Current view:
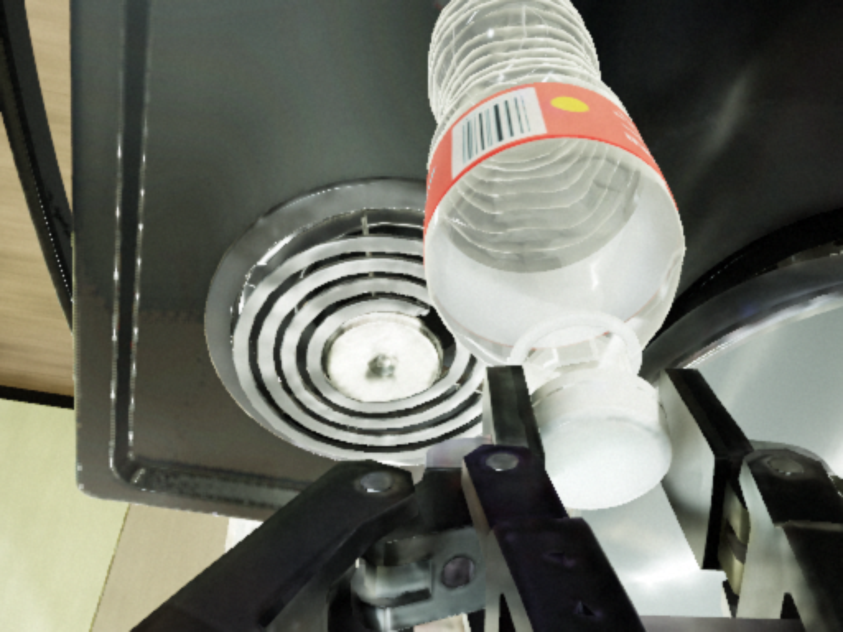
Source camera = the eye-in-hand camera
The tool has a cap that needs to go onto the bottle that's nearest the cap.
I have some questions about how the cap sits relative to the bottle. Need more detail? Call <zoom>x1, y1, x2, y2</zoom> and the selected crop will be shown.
<zoom>480, 240, 720, 480</zoom>
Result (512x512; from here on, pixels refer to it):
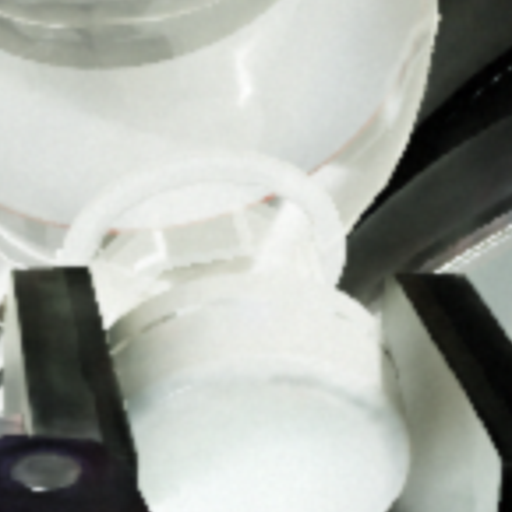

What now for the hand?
Move the cap 6 mm to the far side. Then guide it straight on.
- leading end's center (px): (233, 383)
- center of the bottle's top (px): (215, 331)
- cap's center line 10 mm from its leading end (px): (250, 467)
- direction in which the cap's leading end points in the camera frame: [0.01, -0.63, 0.77]
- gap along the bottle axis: 12 mm
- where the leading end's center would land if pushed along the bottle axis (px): (210, 290)
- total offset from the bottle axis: 6 mm
